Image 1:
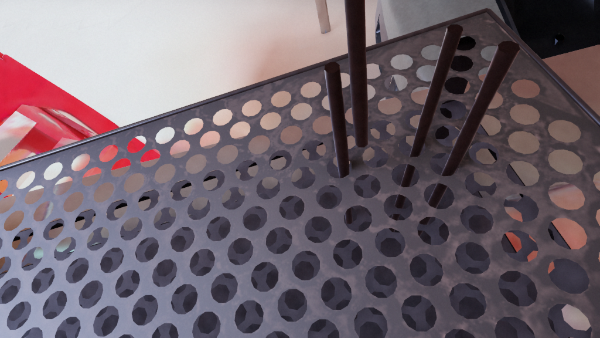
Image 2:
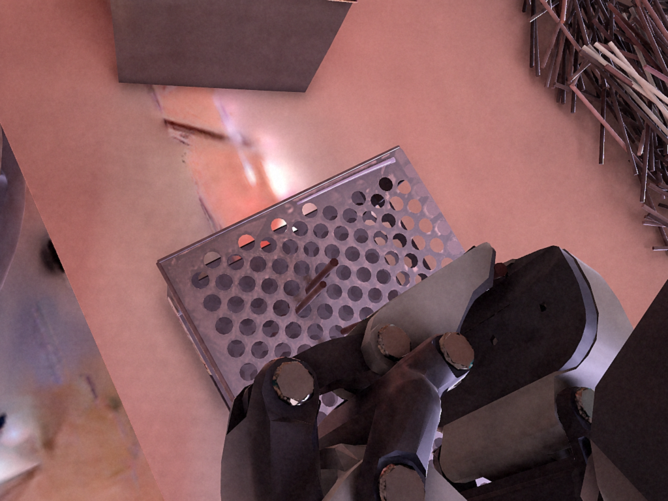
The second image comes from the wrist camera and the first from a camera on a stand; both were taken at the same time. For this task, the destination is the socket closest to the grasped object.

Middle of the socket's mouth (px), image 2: [336, 333]
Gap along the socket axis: 19.1 mm
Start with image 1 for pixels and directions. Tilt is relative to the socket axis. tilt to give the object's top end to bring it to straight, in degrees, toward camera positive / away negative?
-2°
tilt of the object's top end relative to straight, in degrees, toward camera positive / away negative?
+2°
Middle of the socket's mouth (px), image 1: [366, 186]
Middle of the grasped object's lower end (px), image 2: [343, 331]
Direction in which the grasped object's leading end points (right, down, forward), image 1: [0.19, 0.47, 0.86]
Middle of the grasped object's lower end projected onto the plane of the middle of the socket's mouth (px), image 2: [331, 336]
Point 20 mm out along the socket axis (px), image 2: [349, 328]
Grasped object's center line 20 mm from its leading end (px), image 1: [359, 88]
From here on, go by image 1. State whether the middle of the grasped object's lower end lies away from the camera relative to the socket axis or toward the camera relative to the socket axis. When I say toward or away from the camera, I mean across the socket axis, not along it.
Away
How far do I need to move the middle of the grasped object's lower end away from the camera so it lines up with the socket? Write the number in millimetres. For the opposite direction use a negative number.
-2.9
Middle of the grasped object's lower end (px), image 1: [361, 142]
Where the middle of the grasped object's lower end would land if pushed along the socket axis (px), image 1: [363, 177]
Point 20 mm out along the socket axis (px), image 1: [365, 149]
